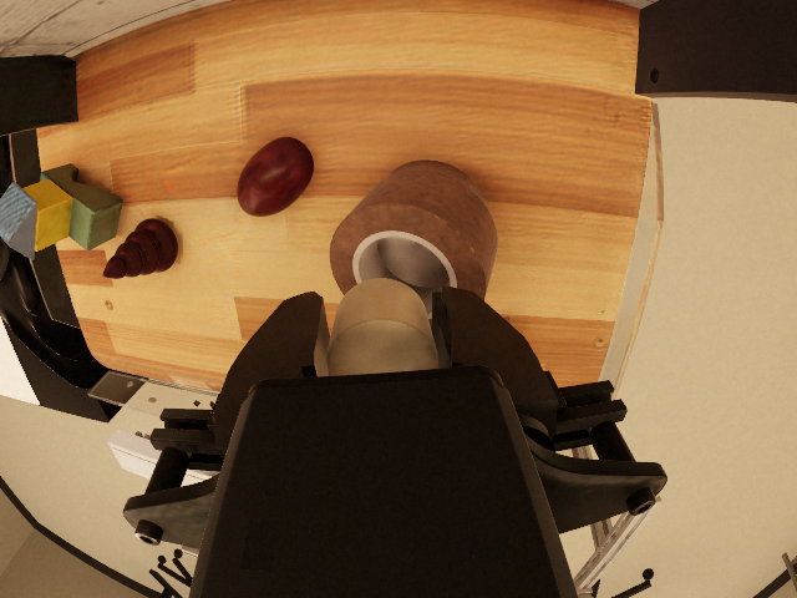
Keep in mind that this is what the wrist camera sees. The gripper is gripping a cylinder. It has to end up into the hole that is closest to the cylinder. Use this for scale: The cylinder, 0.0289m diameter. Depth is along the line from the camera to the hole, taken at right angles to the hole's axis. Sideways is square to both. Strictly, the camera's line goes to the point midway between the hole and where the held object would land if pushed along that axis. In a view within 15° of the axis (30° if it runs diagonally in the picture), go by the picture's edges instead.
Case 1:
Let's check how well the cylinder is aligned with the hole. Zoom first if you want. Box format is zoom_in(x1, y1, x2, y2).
zoom_in(240, 160, 500, 420)
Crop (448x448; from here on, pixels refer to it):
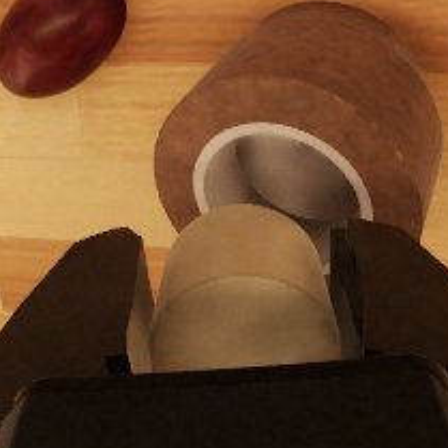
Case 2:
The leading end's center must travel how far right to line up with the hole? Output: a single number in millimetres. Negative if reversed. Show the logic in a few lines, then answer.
Leading end at [242, 276], hole at [279, 205]
Gap along the axis ≈ 21.3 mm
Pushed straight in, it lands at [280, 207]
Its miss has a component of 1.7 px right
Scale that way ≈ 4.86 px/mm
Offset = 1.7 / 4.86 = 0.3 mm
Final answer: -0.3
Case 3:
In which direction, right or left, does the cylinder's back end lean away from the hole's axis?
Right
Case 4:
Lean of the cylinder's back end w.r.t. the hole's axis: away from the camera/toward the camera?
Toward
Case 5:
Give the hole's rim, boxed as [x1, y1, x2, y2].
[203, 133, 361, 268]
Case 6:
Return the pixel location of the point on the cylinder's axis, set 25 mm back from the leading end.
[244, 346]
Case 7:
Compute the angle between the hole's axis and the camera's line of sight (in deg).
42°
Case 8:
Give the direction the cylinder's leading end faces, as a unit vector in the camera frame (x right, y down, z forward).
[-0.05, -0.38, 0.93]
